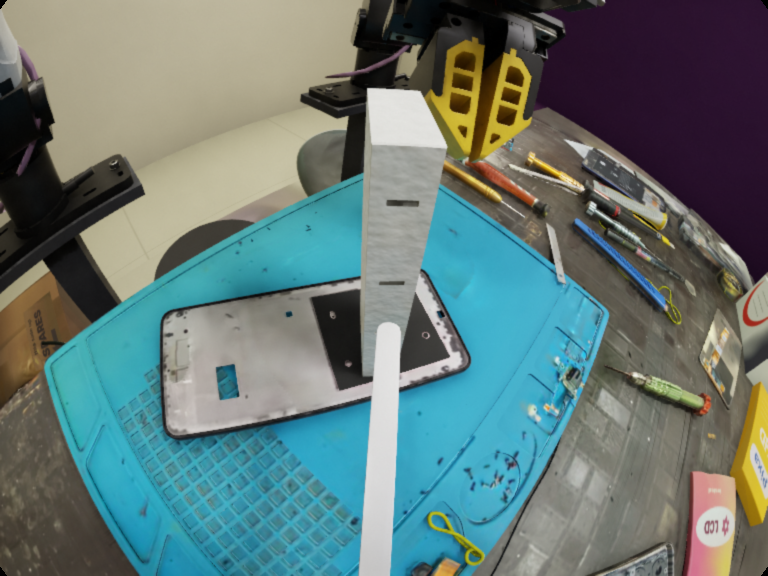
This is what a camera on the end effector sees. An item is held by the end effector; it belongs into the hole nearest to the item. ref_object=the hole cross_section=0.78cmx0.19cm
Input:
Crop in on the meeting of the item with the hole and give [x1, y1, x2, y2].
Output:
[280, 240, 480, 440]
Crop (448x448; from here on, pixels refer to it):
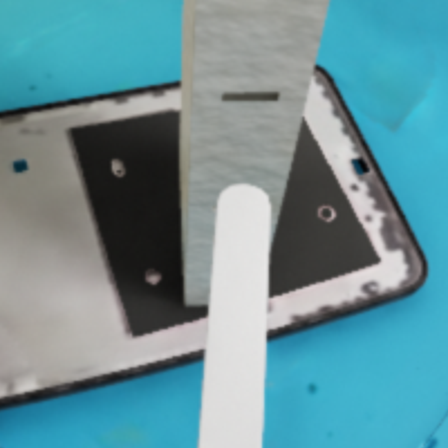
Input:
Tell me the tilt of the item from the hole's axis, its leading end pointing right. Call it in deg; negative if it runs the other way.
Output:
+6.9
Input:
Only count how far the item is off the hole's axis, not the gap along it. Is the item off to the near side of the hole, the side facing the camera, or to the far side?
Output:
far
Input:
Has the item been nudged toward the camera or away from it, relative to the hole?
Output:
Away from it
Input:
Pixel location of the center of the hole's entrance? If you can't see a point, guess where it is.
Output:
[250, 96]
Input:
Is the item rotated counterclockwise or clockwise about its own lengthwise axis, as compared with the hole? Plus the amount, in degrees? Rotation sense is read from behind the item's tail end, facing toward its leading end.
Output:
1.5° clockwise
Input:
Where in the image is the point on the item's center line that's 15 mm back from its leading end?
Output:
[238, 295]
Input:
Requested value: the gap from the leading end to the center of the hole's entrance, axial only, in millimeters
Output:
13.1
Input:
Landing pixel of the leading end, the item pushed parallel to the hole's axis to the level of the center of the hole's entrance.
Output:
[237, 104]
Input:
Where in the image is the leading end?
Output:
[244, 185]
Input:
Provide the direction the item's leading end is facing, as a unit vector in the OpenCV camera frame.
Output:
[0.05, -0.81, 0.58]
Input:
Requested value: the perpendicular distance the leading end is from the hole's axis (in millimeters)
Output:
2.4
